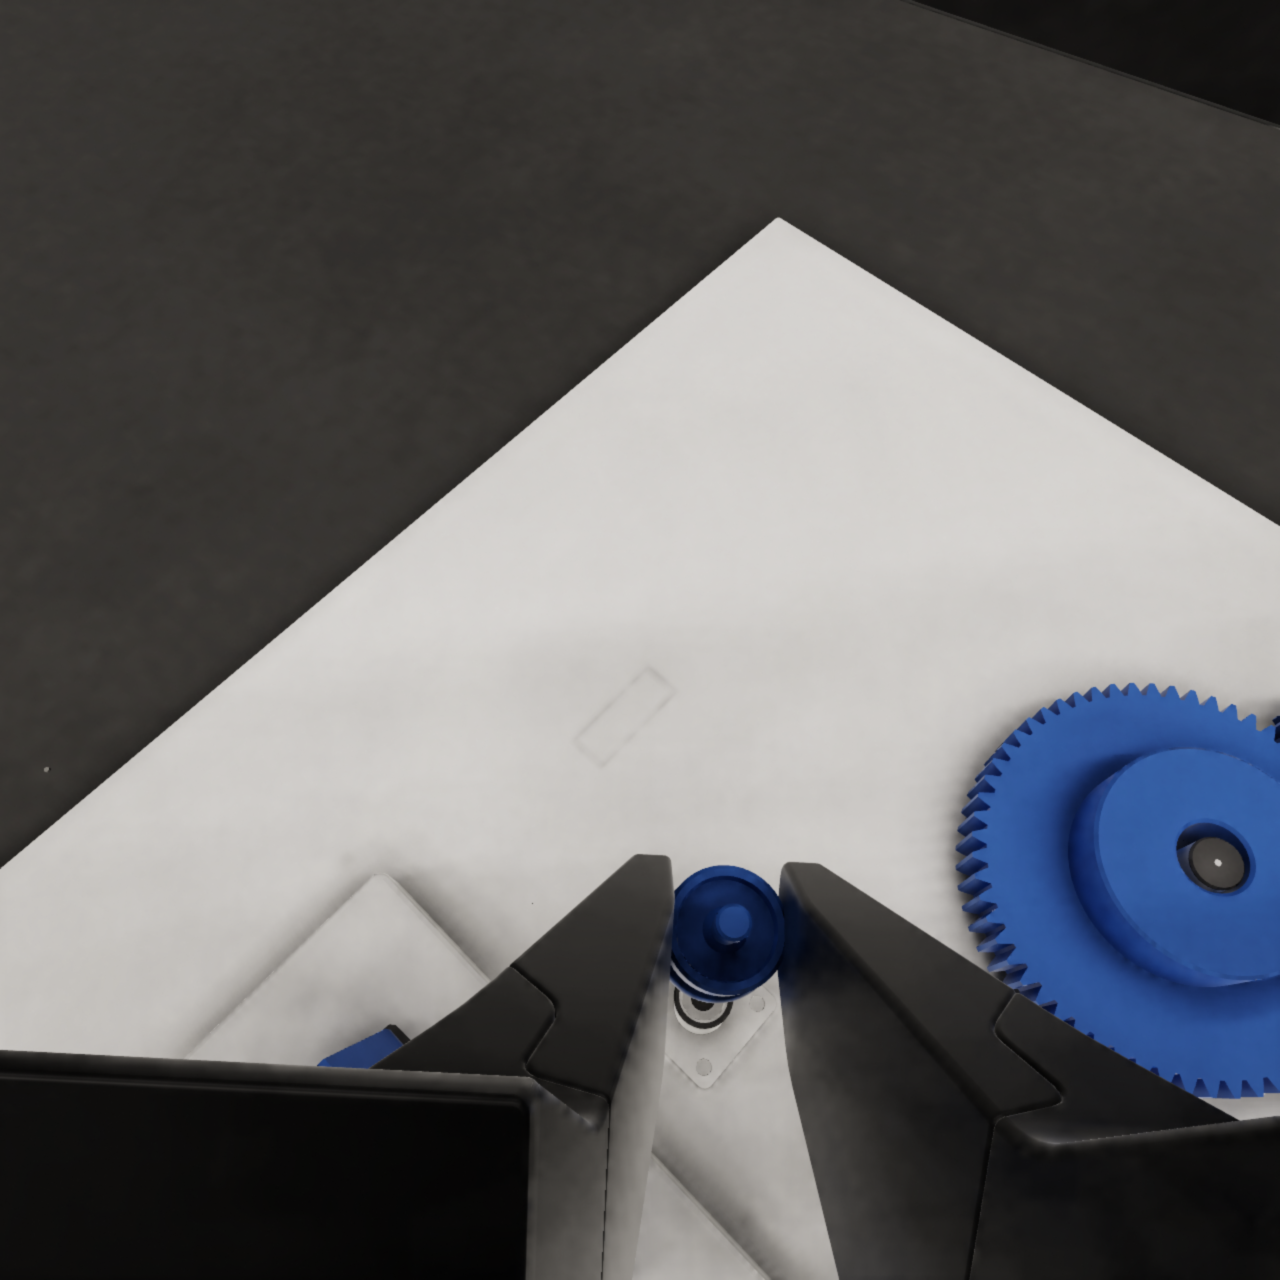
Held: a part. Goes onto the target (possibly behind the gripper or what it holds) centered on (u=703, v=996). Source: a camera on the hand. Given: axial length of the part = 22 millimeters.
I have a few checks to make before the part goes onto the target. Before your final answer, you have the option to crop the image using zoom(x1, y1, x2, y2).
zoom(630, 830, 860, 1060)
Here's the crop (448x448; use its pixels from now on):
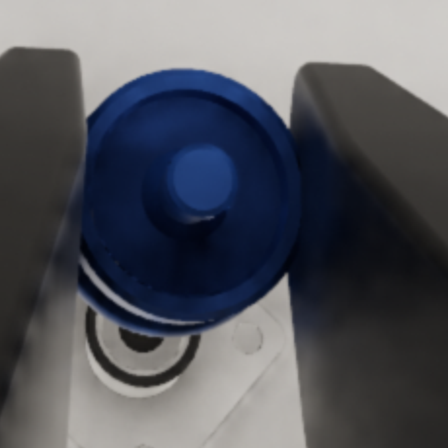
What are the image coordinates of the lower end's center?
(163, 212)
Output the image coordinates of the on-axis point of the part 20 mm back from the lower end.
(198, 182)
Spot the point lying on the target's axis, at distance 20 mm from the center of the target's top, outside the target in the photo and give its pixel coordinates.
(153, 295)
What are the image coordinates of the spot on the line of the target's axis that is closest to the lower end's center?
(156, 286)
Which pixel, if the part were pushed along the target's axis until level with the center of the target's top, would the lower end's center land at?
(150, 261)
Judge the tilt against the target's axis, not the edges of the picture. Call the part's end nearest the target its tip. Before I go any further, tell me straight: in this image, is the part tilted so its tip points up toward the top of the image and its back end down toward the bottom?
Yes
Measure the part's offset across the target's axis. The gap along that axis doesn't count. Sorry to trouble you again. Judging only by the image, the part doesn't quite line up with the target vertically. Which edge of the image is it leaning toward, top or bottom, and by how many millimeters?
Top, 4 mm
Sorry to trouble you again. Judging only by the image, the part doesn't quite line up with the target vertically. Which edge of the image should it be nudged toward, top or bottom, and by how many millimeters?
Bottom, 4 mm
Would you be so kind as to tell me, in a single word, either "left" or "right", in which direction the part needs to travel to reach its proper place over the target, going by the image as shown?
left
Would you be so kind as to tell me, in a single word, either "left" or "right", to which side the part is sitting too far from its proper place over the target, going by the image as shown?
right
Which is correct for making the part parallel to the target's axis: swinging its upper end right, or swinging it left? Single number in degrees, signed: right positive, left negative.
-2.6
